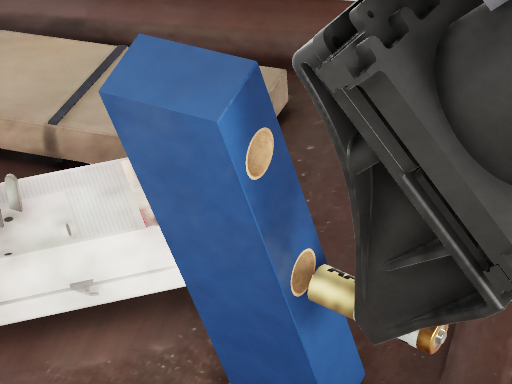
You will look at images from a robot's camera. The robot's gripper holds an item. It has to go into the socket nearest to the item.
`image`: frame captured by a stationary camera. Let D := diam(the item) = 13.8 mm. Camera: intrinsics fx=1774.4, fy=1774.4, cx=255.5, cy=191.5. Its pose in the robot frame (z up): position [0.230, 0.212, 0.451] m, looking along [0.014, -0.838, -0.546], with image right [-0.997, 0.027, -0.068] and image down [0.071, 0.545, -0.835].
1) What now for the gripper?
Tilt the item's tail end 7 degrees up in the image and 4 degrees closer to the camera, pivoting on its leading end. Shift the item 0.18 cm up in the image. Then push it straight in.
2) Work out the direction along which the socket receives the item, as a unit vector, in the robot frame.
[0.84, -0.54, 0.00]
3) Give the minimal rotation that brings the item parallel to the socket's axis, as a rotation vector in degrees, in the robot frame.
[4, 7, 1]
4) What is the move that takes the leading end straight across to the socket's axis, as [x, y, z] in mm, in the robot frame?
[-0.4, -0.6, 1.7]
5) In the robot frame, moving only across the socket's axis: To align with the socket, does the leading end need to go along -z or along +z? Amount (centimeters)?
+z, 0.17 cm
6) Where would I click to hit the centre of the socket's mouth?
[303, 272]
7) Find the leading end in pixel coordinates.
[316, 281]
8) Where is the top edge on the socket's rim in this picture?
[309, 251]
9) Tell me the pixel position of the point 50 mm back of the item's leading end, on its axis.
[443, 337]
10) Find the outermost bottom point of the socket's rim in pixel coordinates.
[297, 293]
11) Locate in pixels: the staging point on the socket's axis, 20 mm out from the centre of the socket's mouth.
[353, 287]
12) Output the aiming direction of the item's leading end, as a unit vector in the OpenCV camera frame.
[-0.84, -0.36, 0.40]
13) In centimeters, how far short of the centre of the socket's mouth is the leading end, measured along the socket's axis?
0.58 cm
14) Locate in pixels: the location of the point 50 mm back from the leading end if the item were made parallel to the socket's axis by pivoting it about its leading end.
[445, 320]
